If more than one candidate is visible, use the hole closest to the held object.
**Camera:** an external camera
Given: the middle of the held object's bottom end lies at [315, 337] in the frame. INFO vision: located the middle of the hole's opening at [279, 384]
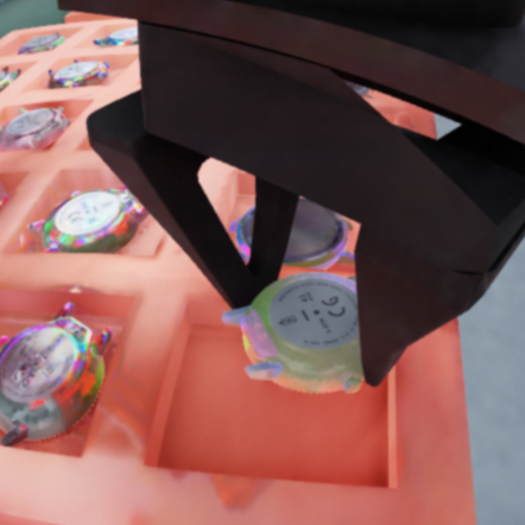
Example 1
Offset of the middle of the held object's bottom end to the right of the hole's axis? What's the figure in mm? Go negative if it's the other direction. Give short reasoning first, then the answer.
Leading end at [315, 337], hole at [279, 384]
Gap along the axis ≈ 3.0 mm
Pushed straight in, it lands at [314, 343]
Its miss has a component of 32.9 px to the right
Scale that way ≈ 3.38 px/mm
Offset = 32.9 / 3.38 = 9.7 mm
Final answer: 9.7
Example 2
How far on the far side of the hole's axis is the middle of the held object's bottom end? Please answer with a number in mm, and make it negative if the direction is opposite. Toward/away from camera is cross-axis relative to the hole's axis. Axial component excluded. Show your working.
Leading end at [315, 337], hole at [279, 384]
Gap along the axis ≈ 3.0 mm
Pushed straight in, it lands at [314, 343]
Its miss has a component of 43.4 px further from the camera
Scale that way ≈ 2.74 px/mm
Offset = 43.4 / 2.74 = 15.8 mm
Final answer: 15.8
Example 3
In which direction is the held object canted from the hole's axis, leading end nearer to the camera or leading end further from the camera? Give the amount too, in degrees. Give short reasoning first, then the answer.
If it were straight, the held object would be seen about 40° from end-on
It's seen about 40° from end-on
Its upper end leans 40 - 40 = 0°
Final answer: 0°
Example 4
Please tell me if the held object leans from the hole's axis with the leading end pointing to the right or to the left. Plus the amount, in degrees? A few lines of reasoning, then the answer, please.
Leading end at [315, 337]
10 mm back along its center line: [317, 314]
If it were straight, that would be at [317, 314]
The difference has a component of 0.4 px to the left
At about 3.51 px/mm, that's 0.4 / 3.51 = 0.1 mm
Its upper end leans asin(0.1 / 10) = 1° that way, so its leading end points to the right
Final answer: 1° right
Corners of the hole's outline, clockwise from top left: [187, 299], [395, 320], [397, 489], [142, 466]
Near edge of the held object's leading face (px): [313, 396]
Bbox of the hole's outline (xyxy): [142, 299, 397, 489]
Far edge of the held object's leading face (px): [317, 287]
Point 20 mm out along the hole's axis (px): [279, 340]
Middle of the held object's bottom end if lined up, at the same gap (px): [279, 378]
